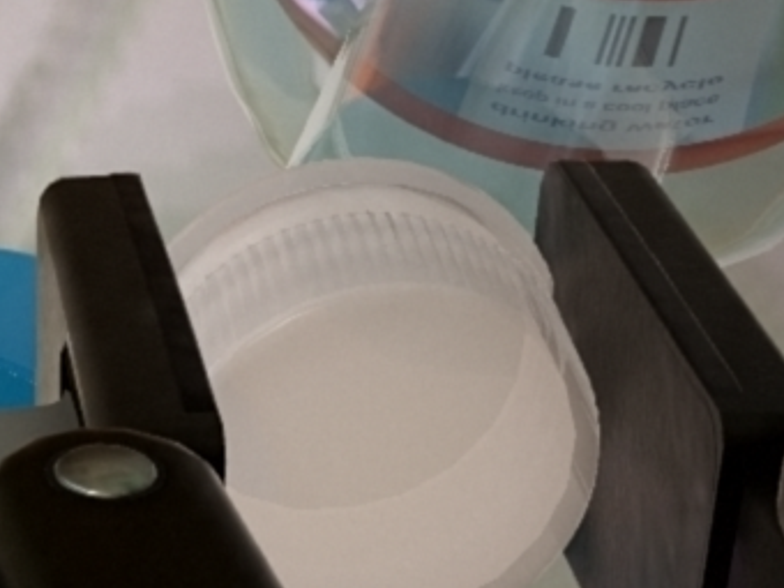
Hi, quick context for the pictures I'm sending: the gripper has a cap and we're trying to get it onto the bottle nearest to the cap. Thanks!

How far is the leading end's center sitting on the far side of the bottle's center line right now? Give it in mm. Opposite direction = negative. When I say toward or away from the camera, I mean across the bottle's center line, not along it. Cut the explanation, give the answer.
1.1
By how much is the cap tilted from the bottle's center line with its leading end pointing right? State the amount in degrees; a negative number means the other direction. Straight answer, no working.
-20
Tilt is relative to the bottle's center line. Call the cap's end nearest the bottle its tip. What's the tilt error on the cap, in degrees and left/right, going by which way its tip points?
20° left
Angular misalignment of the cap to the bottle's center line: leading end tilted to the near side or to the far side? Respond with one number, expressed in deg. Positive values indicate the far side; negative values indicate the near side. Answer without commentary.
12
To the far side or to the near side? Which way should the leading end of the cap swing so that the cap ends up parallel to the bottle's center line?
Near side
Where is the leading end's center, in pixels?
(338, 354)
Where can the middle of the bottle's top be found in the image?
(454, 234)
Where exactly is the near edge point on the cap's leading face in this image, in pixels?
(395, 158)
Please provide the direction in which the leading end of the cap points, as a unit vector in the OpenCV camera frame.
[-0.02, -0.51, 0.86]
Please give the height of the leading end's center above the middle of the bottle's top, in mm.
15.6
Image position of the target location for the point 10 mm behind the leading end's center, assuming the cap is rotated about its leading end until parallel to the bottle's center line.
(301, 447)
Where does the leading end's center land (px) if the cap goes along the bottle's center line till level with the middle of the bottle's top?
(390, 225)
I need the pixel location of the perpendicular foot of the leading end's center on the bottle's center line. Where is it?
(406, 366)
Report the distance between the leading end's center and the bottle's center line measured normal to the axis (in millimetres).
4.4
